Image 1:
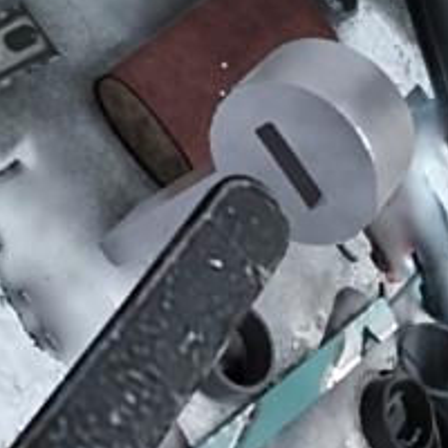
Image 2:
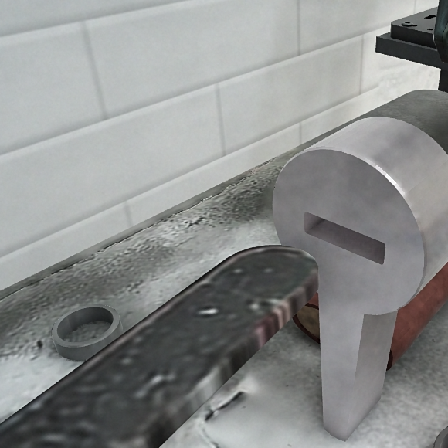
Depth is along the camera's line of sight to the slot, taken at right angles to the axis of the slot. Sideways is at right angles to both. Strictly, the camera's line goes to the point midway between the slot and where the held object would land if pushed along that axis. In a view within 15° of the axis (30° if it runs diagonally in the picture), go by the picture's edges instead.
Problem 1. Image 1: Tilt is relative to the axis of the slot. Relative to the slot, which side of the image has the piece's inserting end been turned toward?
Left

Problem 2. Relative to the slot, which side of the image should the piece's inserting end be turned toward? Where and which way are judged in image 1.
Right

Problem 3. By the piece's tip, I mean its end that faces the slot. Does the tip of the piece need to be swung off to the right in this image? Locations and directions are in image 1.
Yes.

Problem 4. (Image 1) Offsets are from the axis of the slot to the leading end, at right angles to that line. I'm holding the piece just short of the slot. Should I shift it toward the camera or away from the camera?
I should shift it away from the camera.

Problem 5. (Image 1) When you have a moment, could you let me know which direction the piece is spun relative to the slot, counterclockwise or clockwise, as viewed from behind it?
Counterclockwise

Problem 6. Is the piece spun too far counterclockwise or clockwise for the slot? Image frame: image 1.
Counterclockwise
